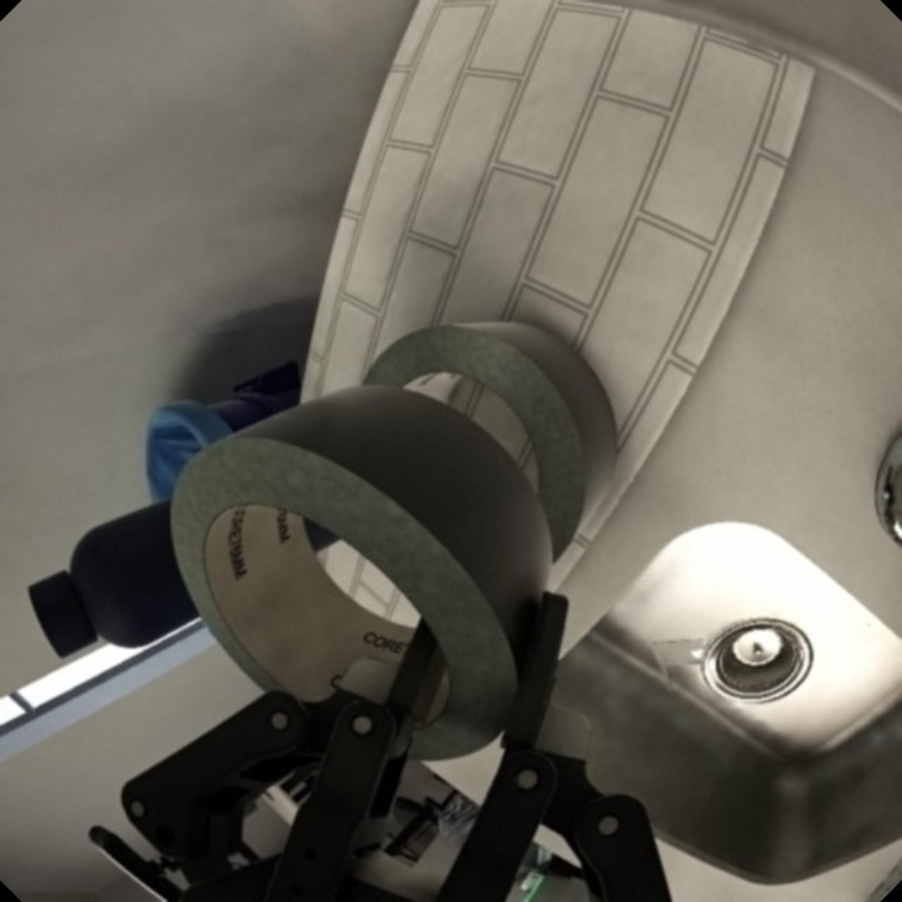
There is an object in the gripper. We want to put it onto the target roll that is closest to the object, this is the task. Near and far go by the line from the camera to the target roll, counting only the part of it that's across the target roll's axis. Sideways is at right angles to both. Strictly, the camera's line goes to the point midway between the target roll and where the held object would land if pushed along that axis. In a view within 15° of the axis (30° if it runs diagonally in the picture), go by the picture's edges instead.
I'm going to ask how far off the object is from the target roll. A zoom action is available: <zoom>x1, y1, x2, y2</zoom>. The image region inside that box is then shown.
<zoom>180, 160, 730, 710</zoom>
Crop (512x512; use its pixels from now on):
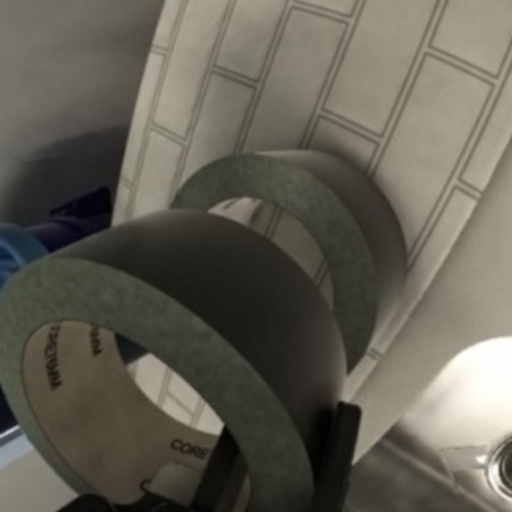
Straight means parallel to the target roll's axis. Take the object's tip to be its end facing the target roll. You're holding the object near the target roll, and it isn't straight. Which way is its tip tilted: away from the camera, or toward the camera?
away
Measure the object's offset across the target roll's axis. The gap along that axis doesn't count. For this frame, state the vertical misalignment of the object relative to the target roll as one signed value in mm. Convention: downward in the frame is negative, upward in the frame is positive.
-13.3 mm
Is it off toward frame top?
No
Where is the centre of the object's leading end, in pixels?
[198, 356]
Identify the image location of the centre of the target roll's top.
[250, 286]
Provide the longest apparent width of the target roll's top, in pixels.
256 px
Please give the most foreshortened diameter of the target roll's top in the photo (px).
204 px
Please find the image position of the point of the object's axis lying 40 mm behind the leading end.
[138, 424]
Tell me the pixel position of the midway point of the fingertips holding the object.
[301, 406]
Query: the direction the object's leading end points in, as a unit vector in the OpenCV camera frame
[0.34, -0.34, 0.87]
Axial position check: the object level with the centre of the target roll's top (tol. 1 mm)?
No
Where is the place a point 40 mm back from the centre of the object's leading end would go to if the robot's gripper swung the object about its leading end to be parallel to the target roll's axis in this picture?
[114, 410]
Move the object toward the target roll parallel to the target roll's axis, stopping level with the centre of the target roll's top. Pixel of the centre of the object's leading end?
[259, 316]
